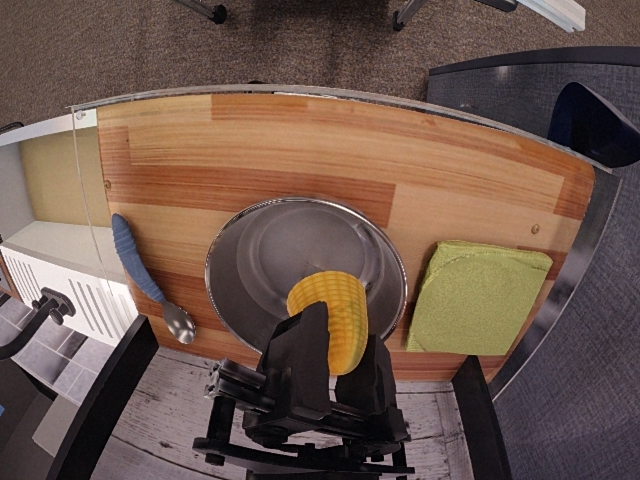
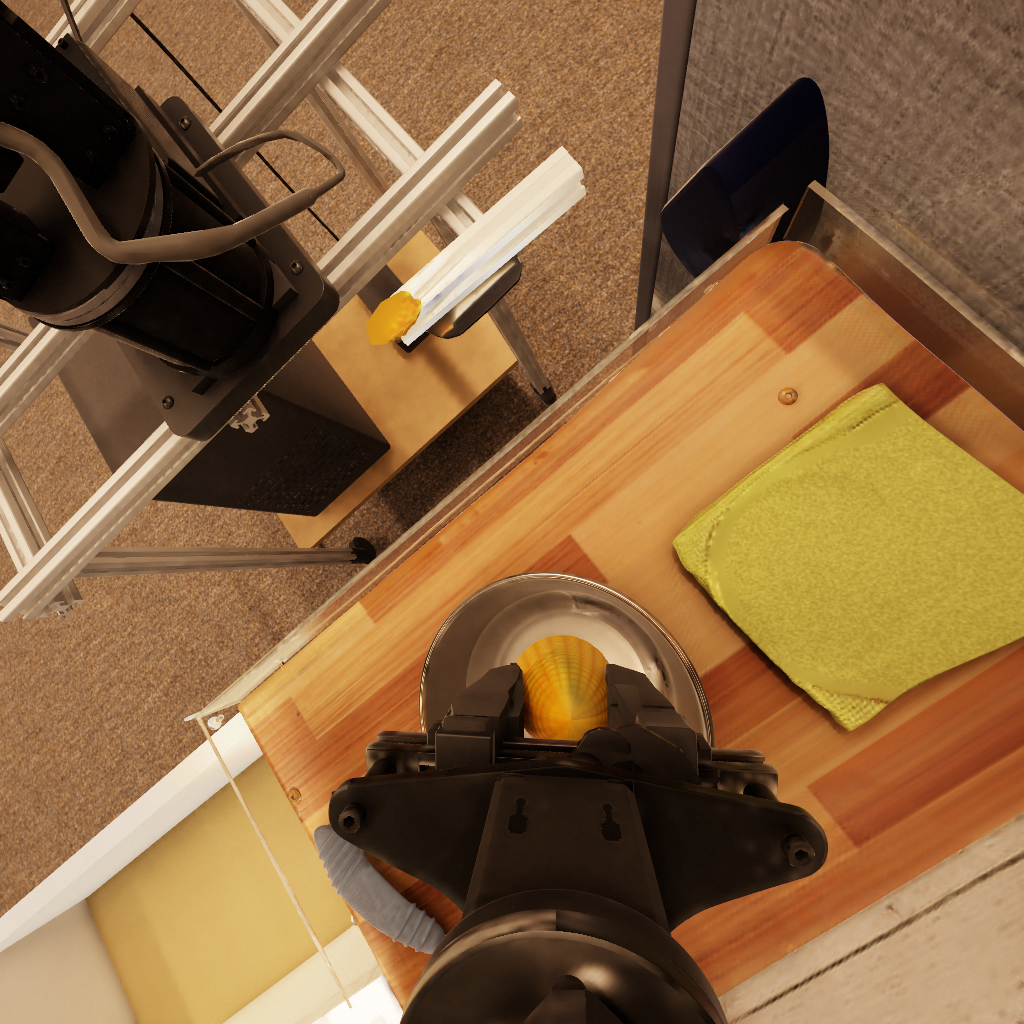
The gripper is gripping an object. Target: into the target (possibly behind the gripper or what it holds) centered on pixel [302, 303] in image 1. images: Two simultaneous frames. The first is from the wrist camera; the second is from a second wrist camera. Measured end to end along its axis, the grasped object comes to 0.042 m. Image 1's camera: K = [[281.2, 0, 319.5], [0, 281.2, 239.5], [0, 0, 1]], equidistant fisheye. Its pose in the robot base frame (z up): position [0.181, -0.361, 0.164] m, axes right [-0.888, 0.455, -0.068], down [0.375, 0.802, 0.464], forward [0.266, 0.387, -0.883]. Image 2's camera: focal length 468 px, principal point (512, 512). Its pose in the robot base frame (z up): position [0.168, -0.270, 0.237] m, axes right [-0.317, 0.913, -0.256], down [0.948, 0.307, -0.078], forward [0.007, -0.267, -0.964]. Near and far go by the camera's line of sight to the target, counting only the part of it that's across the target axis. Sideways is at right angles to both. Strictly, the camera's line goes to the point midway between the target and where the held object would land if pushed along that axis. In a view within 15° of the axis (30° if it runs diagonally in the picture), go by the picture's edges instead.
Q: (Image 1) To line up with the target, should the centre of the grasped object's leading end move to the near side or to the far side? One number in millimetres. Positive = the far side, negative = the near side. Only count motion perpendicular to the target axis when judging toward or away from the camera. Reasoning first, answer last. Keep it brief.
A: Image 1: leading end at (326, 302), target at (302, 303)
Image 2: leading end at (562, 689), target at (553, 721)
Let g be the gap along the axis, d the offset away from image 1's camera, and s the offset to the right in image 1
s ≈ 12.6 mm
In image 1 it looks -2.6 mm out along the axis: 0.66 g + 0.75 d - 0.05 s = -2.6
In image 2 it looks -2.1 mm across the axis (right is positive): 0.89 d + 0.45 s = -2.1
Solving: g = 6.9 mm, d = -8.7 mm
Answer: 8.7
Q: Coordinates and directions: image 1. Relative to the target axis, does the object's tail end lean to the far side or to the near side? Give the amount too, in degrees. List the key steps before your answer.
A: Leading end at (326, 302)
30 mm back along its center line: (337, 349)
If it were straight, that would be at (323, 346)
The difference has a component of 2.5 px to the far side
At about 1.48 px/mm, that's 2.5 / 1.48 = 1.7 mm
Its tail end leans asin(1.7 / 30) = 3° that way, so its leading end points to the near side
Answer: 3 degrees to the far side
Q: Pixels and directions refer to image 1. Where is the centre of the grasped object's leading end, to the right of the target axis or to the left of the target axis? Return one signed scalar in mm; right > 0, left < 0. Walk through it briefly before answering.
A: Leading end at (326, 302), target at (302, 303)
Gap along the axis ≈ 6.9 mm
Pushed straight in, it lands at (327, 293)
Its miss has a component of 23.4 px right
Scale that way ≈ 1.86 px/mm
Offset = 23.4 / 1.86 = 12.6 mm
Answer: 12.6
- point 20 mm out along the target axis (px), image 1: (297, 328)
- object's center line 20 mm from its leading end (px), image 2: (565, 702)
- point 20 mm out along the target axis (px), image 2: (544, 741)
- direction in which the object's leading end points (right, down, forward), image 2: [0.06, 0.16, 0.99]
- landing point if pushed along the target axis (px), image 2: (565, 684)
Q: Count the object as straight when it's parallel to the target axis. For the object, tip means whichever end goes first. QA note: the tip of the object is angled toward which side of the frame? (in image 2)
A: Left
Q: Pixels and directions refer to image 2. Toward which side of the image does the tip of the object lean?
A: Left
